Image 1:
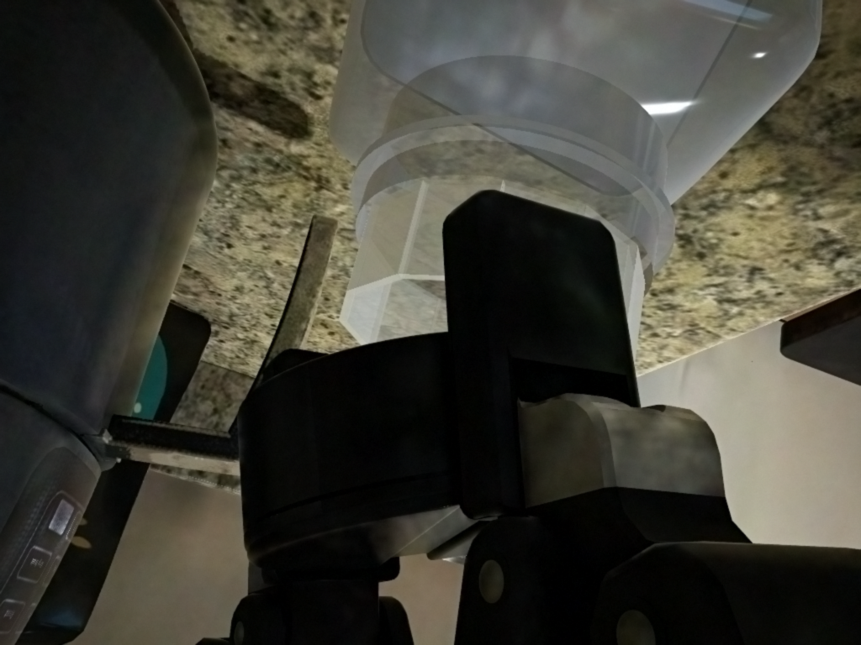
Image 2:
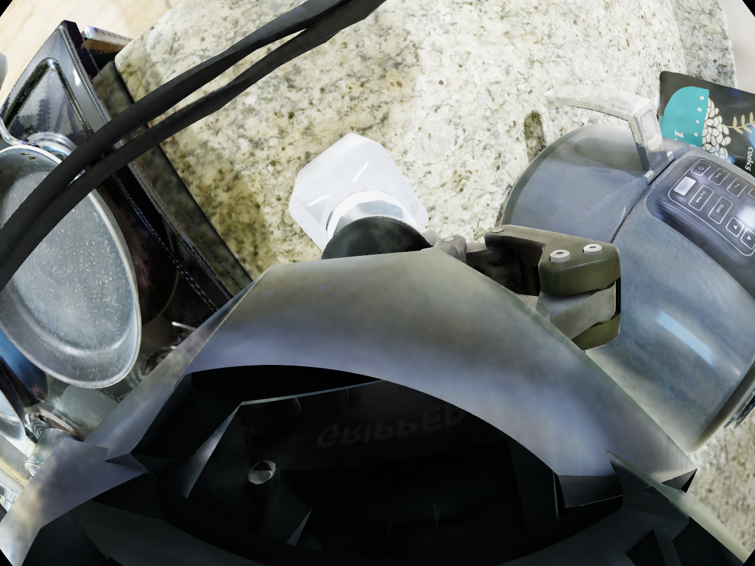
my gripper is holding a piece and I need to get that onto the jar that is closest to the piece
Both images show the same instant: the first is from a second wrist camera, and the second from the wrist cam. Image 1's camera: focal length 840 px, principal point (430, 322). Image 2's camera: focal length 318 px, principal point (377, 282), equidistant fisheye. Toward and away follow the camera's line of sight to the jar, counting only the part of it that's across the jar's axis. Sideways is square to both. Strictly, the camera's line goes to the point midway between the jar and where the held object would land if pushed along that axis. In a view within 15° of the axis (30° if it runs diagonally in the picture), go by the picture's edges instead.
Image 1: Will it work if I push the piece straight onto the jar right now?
No. Swing the piece's tail end 21° left, pivoting on its leading end. Move the piece 7.2 mm right and 6.2 mm away from the camera. Then guide it straight on.
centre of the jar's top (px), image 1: (483, 346)
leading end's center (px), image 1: (423, 397)
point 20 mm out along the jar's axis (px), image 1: (457, 468)
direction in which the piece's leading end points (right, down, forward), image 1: [-0.14, -0.92, 0.37]
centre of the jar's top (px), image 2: (374, 241)
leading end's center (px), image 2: (380, 268)
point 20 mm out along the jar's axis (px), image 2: (382, 257)
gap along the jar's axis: 12.4 mm
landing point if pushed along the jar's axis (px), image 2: (375, 257)
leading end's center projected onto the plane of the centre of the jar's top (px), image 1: (441, 321)

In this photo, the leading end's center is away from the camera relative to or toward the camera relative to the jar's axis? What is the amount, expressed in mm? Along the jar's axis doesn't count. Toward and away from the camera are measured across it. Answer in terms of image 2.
away, 9.1 mm

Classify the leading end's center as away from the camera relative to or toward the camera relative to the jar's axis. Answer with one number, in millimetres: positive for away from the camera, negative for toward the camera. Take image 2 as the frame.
9.1

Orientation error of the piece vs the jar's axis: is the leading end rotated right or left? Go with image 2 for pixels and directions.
right

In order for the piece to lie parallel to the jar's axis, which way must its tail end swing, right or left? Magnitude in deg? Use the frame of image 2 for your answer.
right, 8°
